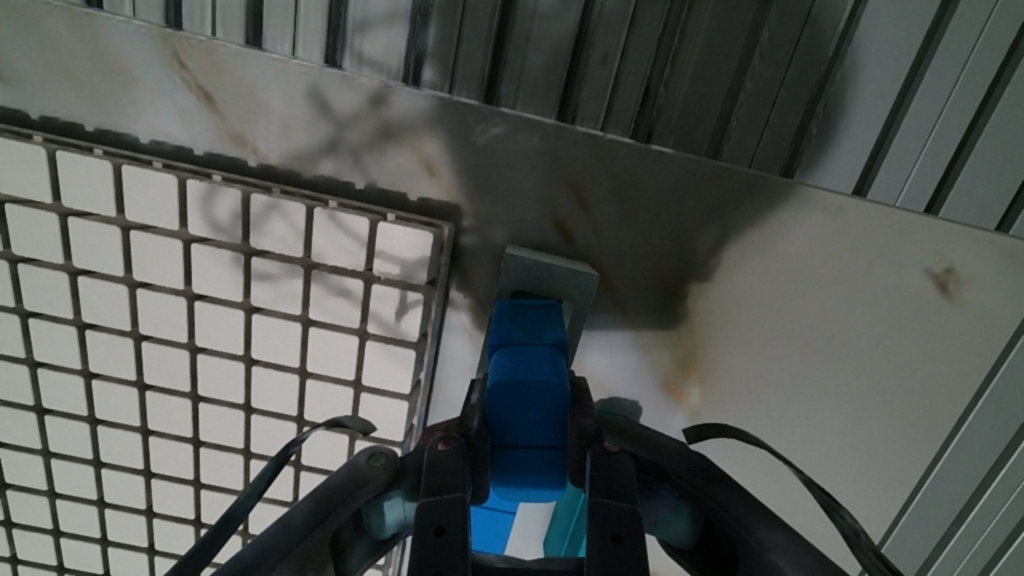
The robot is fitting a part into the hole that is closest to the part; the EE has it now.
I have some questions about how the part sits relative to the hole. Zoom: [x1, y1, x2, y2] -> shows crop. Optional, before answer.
[410, 220, 710, 520]
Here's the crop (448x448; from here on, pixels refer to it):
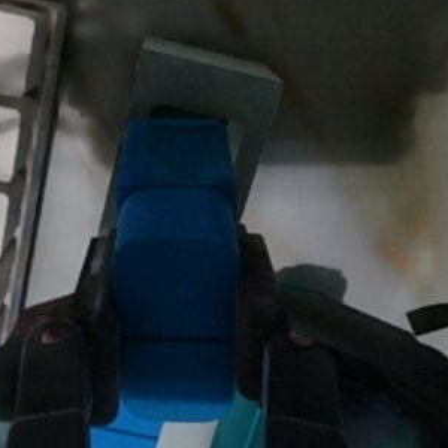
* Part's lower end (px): (176, 203)
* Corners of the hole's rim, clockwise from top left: (152, 101), (246, 124), (198, 283), (112, 263)
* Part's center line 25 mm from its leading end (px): (176, 251)
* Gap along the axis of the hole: 10.9 mm
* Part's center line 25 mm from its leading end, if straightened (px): (177, 240)
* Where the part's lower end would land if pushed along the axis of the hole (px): (175, 190)

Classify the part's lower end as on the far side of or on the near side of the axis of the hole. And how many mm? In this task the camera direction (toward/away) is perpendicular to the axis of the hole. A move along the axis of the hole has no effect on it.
2.6 mm to the near side

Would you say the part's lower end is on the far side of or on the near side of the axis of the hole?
Near side

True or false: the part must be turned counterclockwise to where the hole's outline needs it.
False

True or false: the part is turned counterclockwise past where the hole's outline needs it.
True

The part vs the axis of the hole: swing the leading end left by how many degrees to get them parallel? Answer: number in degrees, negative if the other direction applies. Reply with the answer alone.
+1.0

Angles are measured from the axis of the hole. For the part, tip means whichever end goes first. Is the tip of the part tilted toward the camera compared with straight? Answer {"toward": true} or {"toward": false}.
{"toward": true}
